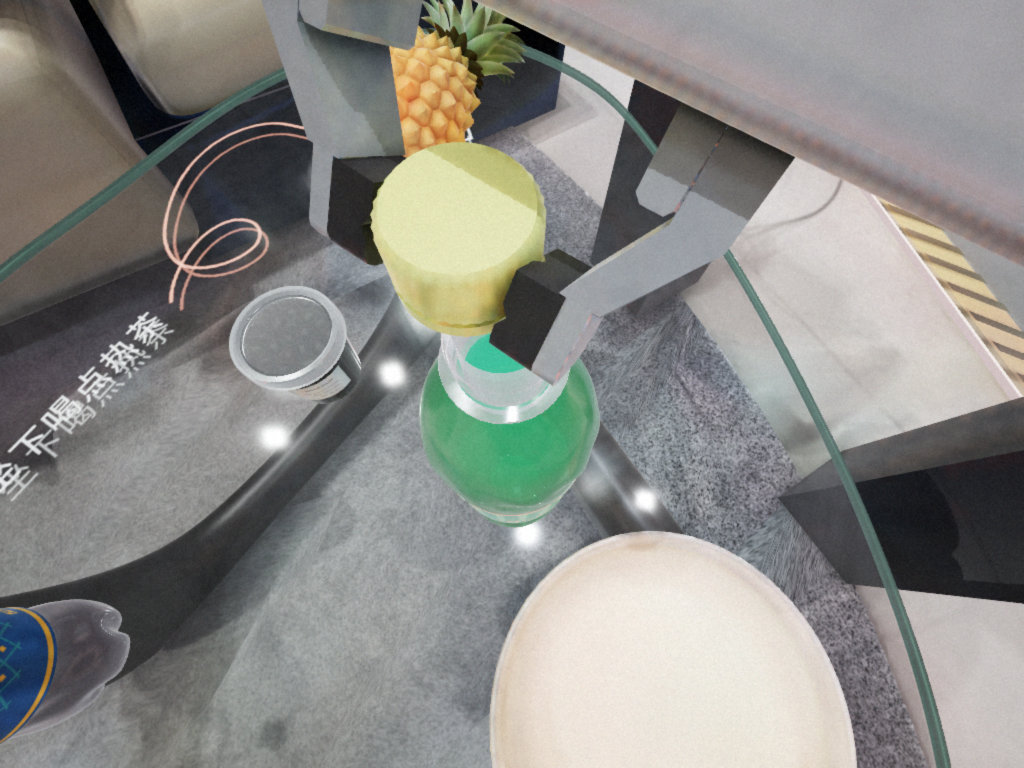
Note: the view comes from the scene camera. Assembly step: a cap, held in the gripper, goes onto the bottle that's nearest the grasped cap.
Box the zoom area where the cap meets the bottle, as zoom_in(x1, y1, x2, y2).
zoom_in(360, 140, 660, 440)
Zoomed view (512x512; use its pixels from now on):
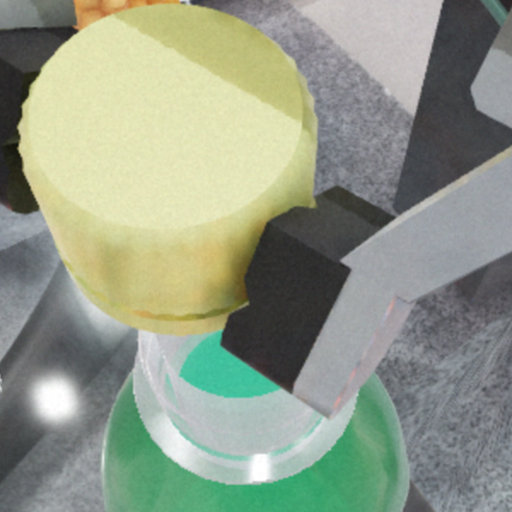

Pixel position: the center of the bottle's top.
(241, 317)

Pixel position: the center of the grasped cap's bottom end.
(184, 220)

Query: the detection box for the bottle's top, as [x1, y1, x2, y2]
[139, 230, 343, 413]

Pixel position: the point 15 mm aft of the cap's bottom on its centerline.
(170, 139)

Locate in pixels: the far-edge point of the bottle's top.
(227, 230)

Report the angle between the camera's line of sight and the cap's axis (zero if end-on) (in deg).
33°

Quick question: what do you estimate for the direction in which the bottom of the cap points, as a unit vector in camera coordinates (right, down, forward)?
[0.00, 0.31, 0.95]

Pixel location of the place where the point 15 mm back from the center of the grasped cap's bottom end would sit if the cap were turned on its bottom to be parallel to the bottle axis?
(168, 134)

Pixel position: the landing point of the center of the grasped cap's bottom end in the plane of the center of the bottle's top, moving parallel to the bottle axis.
(188, 242)

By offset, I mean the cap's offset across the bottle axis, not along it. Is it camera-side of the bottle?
No.

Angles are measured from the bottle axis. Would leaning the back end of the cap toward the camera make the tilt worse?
Yes

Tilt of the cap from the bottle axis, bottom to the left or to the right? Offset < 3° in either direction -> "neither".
neither
